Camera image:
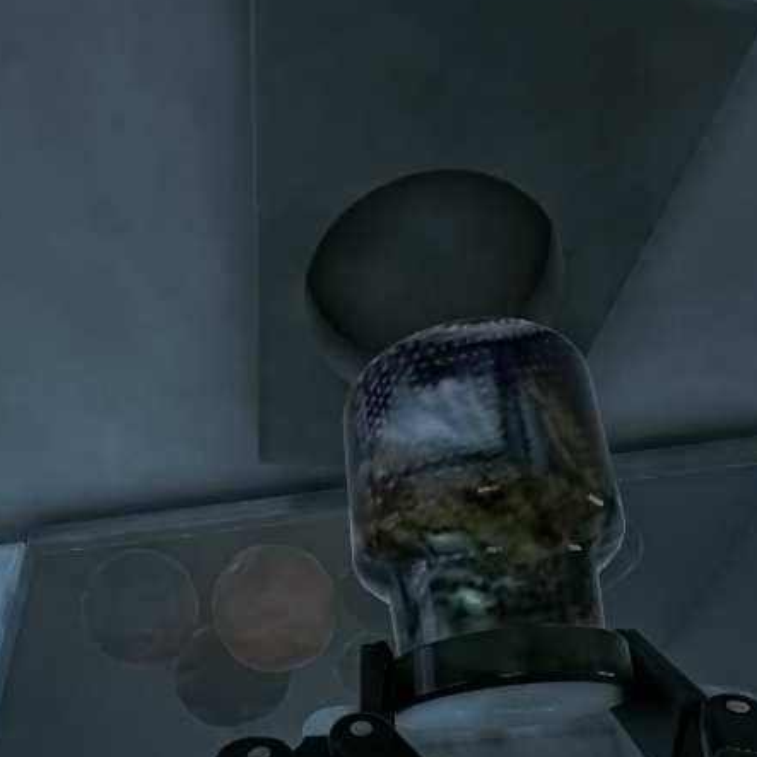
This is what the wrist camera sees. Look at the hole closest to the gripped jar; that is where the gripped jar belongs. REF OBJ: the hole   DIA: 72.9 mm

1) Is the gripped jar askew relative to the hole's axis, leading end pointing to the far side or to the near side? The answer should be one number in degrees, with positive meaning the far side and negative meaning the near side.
-7

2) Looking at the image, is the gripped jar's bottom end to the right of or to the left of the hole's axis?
Right

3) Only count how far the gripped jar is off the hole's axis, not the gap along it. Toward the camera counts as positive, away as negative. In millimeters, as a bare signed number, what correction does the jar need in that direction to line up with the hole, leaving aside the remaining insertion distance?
17.7

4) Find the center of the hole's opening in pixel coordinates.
(432, 305)

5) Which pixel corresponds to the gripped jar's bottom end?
(462, 402)

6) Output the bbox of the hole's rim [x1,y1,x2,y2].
[304, 169, 563, 401]

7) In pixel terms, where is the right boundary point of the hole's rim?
(564, 275)

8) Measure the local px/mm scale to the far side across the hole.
3.0

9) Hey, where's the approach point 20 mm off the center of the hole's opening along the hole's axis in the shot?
(439, 355)

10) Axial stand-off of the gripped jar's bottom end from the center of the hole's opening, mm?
21.2 mm

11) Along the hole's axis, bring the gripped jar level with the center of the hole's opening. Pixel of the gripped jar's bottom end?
(454, 351)

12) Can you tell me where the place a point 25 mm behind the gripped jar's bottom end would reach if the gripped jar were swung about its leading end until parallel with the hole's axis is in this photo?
(473, 469)

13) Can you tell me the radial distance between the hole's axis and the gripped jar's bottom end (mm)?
18.3
